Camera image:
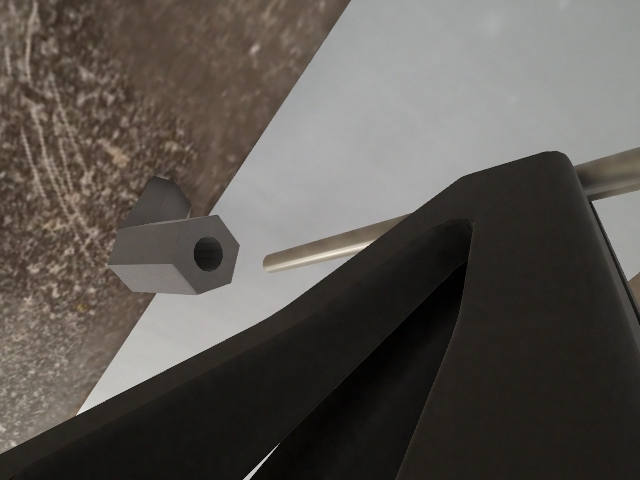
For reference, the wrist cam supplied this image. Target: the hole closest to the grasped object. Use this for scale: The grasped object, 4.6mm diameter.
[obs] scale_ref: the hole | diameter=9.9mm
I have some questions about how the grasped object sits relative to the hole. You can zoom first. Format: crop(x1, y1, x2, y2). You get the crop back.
crop(150, 100, 420, 370)
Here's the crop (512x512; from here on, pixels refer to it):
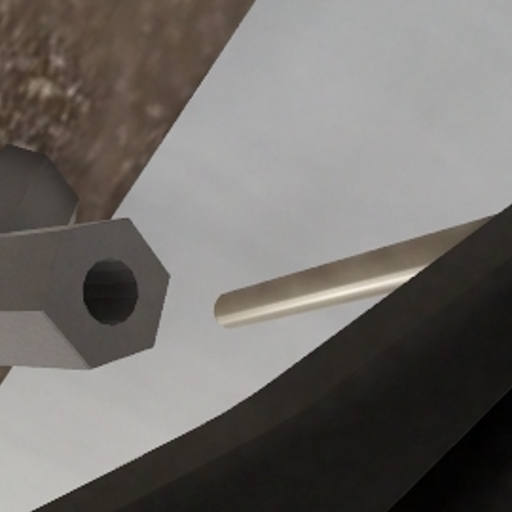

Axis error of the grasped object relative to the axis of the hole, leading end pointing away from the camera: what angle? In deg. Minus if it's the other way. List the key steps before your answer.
If it were straight, the grasped object would be seen about 44° from end-on
It's seen about 34° from end-on
Its rear end leans 44 - 34 = 10° toward the camera, so its leading end points away from the camera
Final answer: 10

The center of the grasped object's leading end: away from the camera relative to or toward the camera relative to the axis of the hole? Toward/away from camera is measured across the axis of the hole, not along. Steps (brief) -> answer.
Leading end at x=225, y=311, hole at x=111, y=291
Gap along the axis ≈ 26.6 mm
Pushed straight in, it lands at x=95, y=313
Its miss has a component of 15.8 px toward the camera
Scale that way ≈ 5.77 px/mm
Offset = 15.8 / 5.77 = 2.7 mm
Final answer: toward
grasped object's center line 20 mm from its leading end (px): x=329, y=284
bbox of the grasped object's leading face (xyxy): [209, 293, 241, 330]
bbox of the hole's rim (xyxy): [82, 258, 138, 325]
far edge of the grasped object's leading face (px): x=241, y=310
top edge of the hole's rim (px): x=110, y=257
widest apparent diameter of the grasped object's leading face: 37 px
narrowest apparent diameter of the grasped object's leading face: 30 px
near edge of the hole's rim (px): x=82, y=292
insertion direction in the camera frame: [-0.78, 0.04, 0.63]
